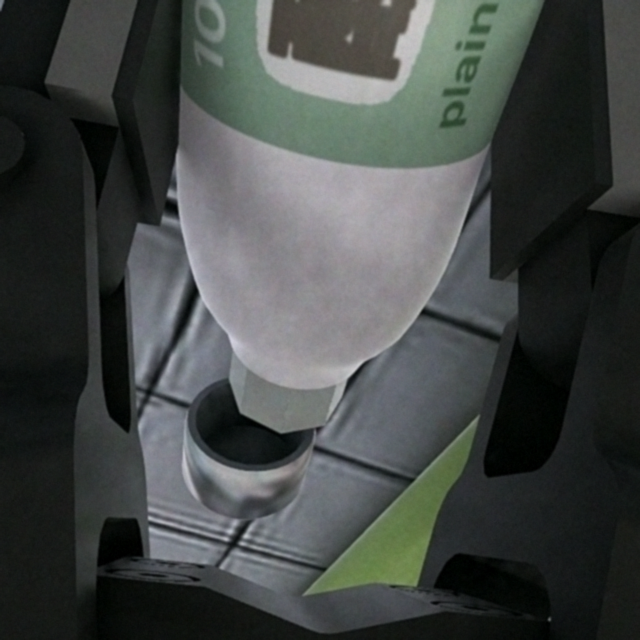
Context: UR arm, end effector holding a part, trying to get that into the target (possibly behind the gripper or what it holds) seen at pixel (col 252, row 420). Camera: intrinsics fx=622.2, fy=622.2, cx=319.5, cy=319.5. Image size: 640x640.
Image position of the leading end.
(285, 388)

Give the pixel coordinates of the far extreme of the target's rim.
(259, 381)

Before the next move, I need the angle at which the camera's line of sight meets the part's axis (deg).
42°

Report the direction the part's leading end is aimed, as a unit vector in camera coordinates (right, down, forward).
[-0.17, 0.74, 0.65]

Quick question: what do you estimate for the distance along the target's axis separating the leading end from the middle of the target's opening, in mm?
12.7 mm

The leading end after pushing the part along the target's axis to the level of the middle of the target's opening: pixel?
(277, 436)

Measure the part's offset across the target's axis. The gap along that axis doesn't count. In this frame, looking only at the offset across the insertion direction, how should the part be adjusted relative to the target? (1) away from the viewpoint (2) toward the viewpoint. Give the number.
1

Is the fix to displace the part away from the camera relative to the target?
Yes

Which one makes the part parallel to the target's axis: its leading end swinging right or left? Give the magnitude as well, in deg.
Right, 1°

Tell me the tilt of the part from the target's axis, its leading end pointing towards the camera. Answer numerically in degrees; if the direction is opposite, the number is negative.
-4
